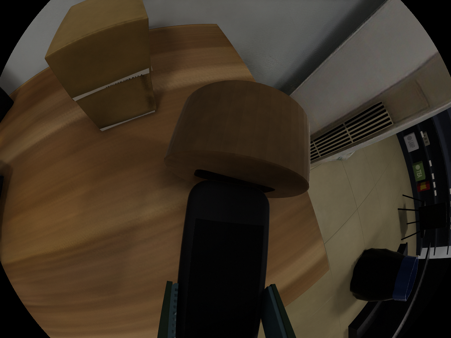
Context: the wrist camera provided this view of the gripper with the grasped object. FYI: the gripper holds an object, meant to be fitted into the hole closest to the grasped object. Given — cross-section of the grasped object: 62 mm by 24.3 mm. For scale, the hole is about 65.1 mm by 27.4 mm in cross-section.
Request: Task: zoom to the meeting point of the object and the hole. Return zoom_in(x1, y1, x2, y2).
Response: zoom_in(80, 90, 320, 330)
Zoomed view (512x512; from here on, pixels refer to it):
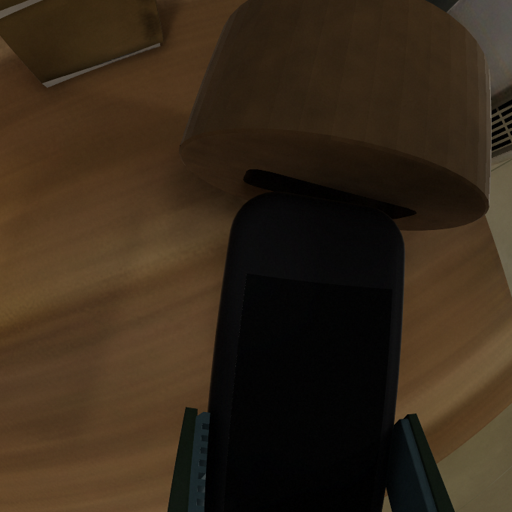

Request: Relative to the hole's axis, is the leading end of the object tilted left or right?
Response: Left

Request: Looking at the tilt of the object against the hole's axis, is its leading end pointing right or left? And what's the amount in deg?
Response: Left, 6 deg

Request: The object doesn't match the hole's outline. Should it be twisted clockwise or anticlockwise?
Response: clockwise

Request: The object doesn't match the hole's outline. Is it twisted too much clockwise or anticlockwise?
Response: anticlockwise

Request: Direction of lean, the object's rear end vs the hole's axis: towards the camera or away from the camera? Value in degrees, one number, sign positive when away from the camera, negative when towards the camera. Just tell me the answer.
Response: -7

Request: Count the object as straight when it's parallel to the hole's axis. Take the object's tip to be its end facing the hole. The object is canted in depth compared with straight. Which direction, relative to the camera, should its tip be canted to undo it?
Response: Toward the camera

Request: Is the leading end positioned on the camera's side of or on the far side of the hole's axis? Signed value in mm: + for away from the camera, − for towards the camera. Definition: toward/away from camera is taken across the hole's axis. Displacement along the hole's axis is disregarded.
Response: -0.4

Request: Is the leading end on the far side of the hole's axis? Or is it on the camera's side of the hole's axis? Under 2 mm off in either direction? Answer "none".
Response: none

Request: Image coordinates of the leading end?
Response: (320, 204)

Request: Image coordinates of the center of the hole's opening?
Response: (330, 197)

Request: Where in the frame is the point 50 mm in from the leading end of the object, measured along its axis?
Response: (308, 342)

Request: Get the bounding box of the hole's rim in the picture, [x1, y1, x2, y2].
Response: [241, 165, 424, 220]

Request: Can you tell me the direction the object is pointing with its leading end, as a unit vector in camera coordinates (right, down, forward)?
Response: [0.09, -0.91, 0.41]

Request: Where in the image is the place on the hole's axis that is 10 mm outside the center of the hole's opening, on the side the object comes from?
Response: (325, 224)
